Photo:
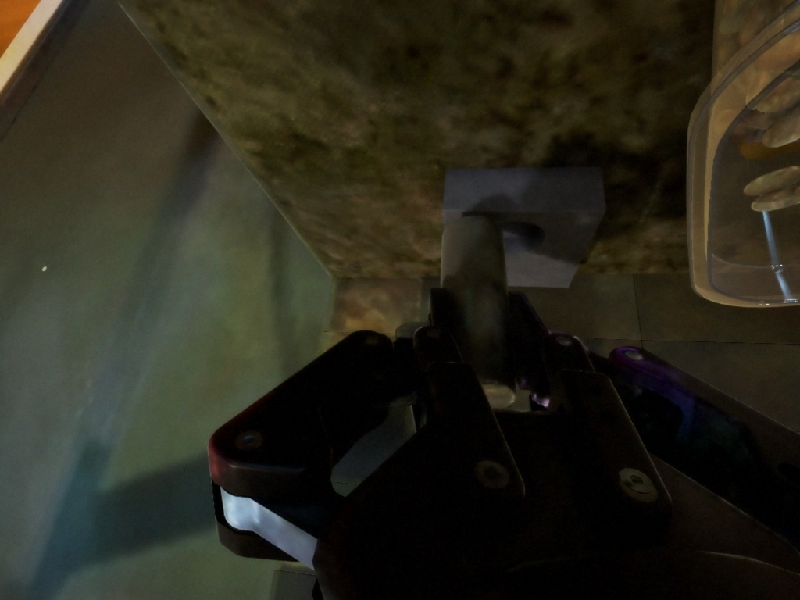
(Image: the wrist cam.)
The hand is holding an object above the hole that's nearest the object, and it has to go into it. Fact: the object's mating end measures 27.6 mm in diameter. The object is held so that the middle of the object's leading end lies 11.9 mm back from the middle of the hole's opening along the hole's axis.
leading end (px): (472, 236)
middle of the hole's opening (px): (513, 238)
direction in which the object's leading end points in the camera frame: [0.08, -0.82, 0.57]

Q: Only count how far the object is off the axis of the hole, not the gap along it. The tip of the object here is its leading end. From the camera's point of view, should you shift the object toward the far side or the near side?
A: The far side

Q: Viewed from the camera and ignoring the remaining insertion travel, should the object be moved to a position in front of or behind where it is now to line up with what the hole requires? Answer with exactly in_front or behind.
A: behind

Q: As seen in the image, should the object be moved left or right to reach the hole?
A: Right

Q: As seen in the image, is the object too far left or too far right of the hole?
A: Too far left

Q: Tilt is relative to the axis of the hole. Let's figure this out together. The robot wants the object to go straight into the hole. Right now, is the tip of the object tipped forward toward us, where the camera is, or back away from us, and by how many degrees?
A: Back away from us, 11 degrees.

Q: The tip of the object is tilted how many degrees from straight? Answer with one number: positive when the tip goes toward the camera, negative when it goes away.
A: -11°

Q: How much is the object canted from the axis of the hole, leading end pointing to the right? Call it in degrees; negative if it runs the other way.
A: -3
